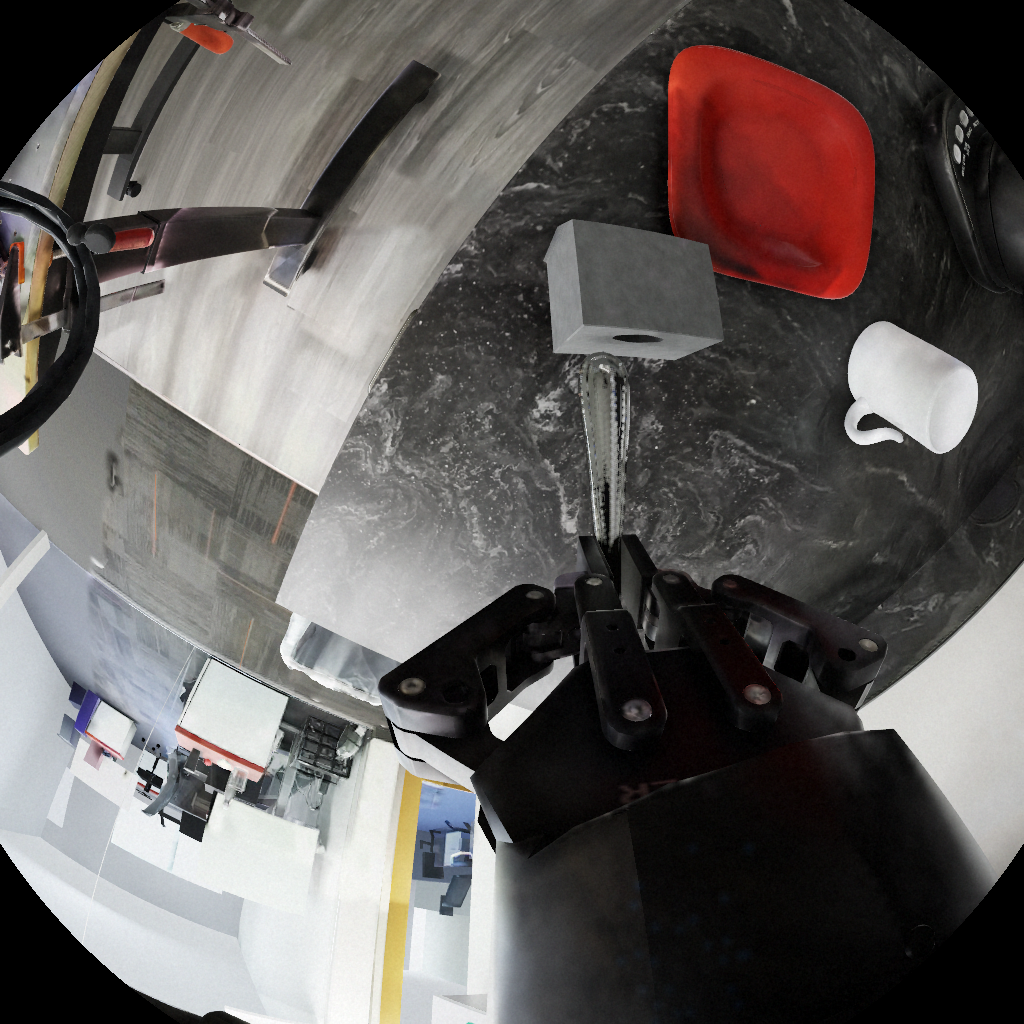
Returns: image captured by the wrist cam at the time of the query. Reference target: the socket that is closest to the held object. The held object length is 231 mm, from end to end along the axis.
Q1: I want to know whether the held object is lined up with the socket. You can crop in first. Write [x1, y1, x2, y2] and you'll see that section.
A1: [490, 290, 750, 550]
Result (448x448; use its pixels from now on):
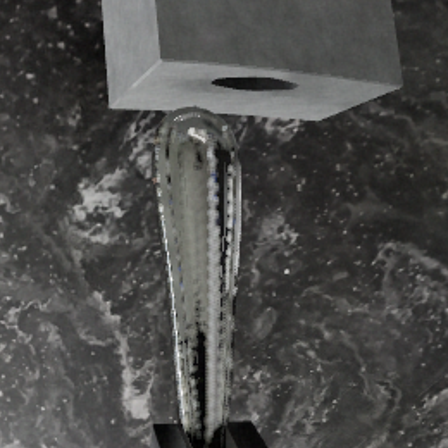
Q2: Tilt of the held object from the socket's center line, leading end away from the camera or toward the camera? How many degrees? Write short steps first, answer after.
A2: If it were straight, the held object would be seen about 76° from end-on
It's seen about 68° from end-on
Its back end leans 76 - 68 = 8° toward the camera, so its leading end points away from the camera
Final answer: 8° away
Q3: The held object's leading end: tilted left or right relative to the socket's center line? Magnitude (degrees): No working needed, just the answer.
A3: 0°
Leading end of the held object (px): (193, 108)
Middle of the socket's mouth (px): (255, 84)
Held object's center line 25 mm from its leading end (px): (199, 206)
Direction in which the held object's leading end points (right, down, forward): [-0.01, -1.00, 0.01]
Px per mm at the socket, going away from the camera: 1.1
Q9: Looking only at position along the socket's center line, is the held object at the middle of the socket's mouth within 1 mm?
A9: No
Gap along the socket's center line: 6.4 mm
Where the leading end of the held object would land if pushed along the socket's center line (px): (191, 83)
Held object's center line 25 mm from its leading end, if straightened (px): (200, 208)
